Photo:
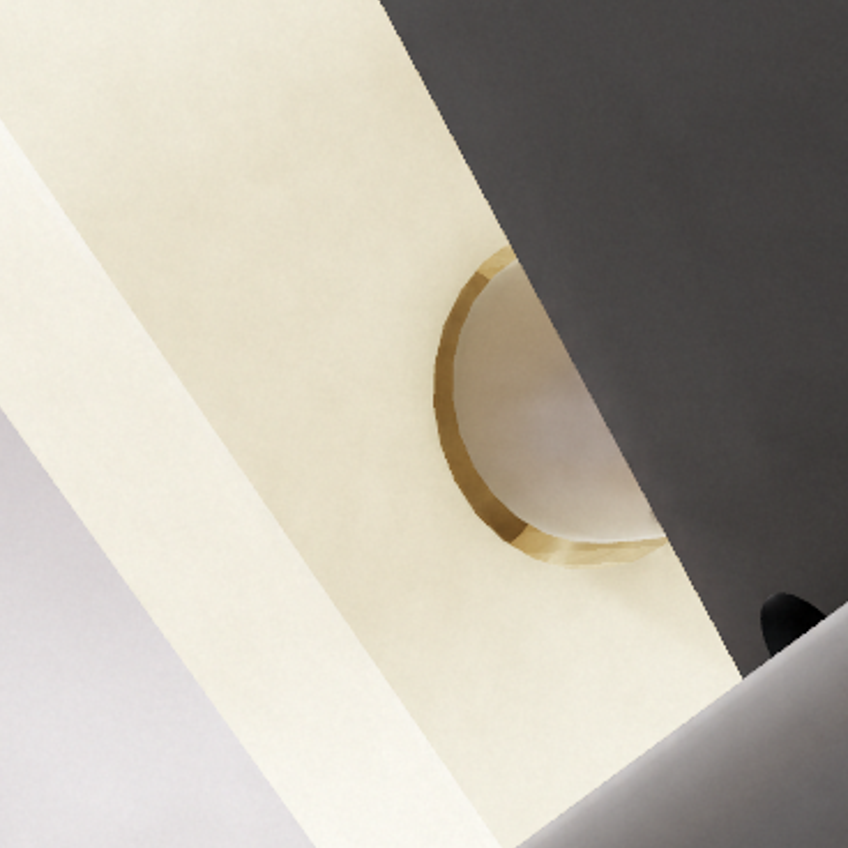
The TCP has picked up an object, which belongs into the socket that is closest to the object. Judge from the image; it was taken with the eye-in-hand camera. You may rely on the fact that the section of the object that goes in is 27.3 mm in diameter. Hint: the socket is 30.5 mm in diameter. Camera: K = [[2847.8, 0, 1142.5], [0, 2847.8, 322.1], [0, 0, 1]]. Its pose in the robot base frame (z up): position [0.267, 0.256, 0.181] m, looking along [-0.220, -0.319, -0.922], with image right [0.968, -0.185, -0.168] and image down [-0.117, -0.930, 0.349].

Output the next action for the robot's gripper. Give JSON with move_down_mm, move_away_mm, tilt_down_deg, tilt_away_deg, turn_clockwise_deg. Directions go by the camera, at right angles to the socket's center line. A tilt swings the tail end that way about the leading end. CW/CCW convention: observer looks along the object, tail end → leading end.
{"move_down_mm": 0.3, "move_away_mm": 1.8, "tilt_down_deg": 3, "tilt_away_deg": 1, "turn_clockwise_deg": 0}

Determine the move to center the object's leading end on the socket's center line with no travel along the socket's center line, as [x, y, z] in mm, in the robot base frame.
[1.0, -0.7, -1.3]

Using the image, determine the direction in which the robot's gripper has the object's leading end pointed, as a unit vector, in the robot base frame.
[-0.83, -0.24, -0.51]

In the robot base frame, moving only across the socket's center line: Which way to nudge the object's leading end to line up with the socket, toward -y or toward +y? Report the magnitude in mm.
0.7 mm -y

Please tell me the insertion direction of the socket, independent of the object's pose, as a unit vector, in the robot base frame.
[-0.84, -0.18, -0.51]
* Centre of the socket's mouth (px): (588, 395)
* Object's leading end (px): (580, 393)
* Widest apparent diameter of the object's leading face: 301 px
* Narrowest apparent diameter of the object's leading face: 259 px
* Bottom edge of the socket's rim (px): (609, 568)
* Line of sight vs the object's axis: 32°
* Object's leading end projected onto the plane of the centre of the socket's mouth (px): (570, 394)
